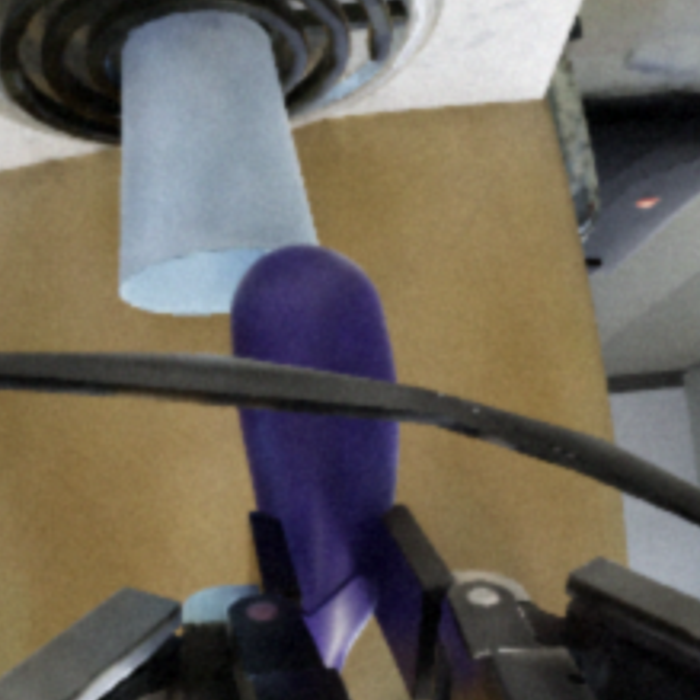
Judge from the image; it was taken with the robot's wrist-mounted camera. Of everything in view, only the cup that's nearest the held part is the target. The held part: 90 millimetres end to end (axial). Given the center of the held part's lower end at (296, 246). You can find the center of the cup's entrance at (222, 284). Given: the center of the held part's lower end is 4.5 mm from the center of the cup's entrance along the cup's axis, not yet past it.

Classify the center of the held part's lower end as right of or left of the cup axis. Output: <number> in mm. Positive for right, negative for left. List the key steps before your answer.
Leading end at (296, 246), cup at (222, 284)
Gap along the axis ≈ 4.5 mm
Pushed straight in, it lands at (293, 225)
Its miss has a component of 76.9 px right
Scale that way ≈ 4.6 px/mm
Offset = 76.9 / 4.6 = 16.7 mm
Answer: 16.7
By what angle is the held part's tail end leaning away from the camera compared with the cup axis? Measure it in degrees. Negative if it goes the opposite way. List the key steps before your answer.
If it were straight, the held part would be seen about 70° from end-on
It's seen about 75° from end-on
Its tail end leans 75 - 70 = 5° farther from the camera, so its leading end points closer to the camera
Answer: 5
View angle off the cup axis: 72 degrees
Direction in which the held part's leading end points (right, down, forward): [-0.10, -0.99, 0.02]
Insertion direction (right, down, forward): [-0.09, -0.99, 0.10]
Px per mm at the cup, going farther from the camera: 1.3
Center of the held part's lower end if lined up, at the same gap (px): (224, 302)
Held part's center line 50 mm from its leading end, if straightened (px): (326, 498)
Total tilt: 5 degrees
